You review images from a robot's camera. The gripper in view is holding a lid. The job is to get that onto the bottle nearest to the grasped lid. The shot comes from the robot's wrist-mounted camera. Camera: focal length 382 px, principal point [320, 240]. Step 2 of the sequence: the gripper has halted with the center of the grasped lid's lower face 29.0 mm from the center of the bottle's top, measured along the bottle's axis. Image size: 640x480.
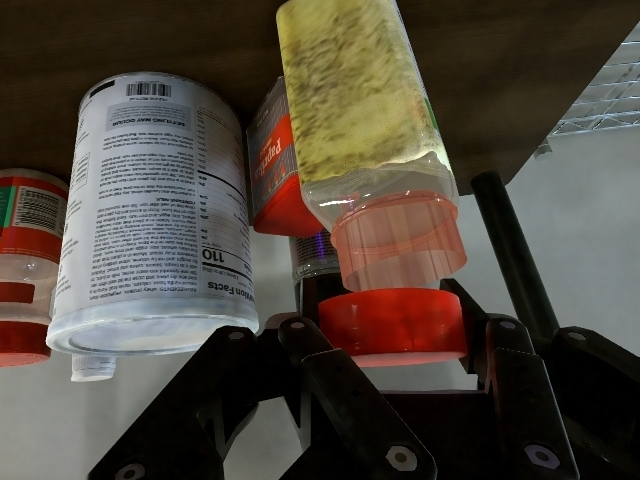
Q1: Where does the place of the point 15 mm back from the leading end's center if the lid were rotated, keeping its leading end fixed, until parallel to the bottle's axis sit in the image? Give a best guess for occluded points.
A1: [393, 345]
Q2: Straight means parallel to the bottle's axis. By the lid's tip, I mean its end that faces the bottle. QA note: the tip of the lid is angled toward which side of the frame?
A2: Right
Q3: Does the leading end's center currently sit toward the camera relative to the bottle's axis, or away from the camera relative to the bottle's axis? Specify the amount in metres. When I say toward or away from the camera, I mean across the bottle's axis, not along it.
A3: away, 0.0018 m
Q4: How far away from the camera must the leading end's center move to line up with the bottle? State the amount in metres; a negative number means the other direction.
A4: -0.0018
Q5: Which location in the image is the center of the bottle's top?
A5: [393, 232]
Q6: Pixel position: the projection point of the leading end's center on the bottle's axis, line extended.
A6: [410, 300]
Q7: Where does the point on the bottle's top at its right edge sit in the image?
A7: [459, 217]
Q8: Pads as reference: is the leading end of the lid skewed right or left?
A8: left
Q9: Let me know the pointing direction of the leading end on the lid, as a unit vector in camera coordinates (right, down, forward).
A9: [-0.04, -0.92, 0.38]
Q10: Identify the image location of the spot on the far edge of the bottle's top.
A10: [396, 252]
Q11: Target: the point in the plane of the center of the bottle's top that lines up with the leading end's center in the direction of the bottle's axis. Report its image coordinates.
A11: [370, 238]
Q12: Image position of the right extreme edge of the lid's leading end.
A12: [458, 300]
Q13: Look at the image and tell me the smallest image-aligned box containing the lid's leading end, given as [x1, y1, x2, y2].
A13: [314, 287, 458, 320]
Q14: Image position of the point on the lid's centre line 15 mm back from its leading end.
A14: [388, 346]
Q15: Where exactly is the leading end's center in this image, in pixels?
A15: [384, 306]
